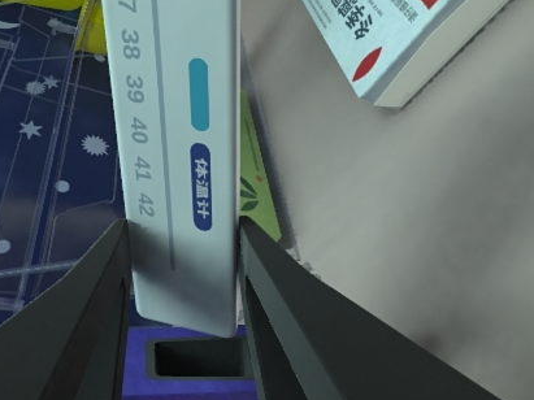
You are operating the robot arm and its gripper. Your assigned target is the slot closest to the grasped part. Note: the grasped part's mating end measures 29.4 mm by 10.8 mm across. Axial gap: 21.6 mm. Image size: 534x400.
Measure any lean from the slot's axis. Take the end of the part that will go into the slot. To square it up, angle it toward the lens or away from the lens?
Away from the lens
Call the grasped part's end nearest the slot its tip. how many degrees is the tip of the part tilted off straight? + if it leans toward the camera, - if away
+10°
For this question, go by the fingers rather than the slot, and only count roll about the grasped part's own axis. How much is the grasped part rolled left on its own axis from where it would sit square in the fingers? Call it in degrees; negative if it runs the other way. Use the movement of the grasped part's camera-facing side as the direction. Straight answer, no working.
14
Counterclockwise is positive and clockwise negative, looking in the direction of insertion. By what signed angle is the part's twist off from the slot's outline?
-15°
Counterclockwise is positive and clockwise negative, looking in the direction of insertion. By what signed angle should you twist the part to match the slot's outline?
+15°
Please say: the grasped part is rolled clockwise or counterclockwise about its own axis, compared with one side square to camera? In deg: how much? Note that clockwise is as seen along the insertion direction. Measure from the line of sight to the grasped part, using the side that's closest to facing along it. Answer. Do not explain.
clockwise, 15 degrees
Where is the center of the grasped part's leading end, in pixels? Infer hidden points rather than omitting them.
[188, 318]
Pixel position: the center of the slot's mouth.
[201, 358]
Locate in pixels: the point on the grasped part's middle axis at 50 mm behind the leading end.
[180, 166]
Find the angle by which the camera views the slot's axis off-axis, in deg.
28 degrees
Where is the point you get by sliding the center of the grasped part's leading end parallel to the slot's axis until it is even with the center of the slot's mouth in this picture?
[190, 358]
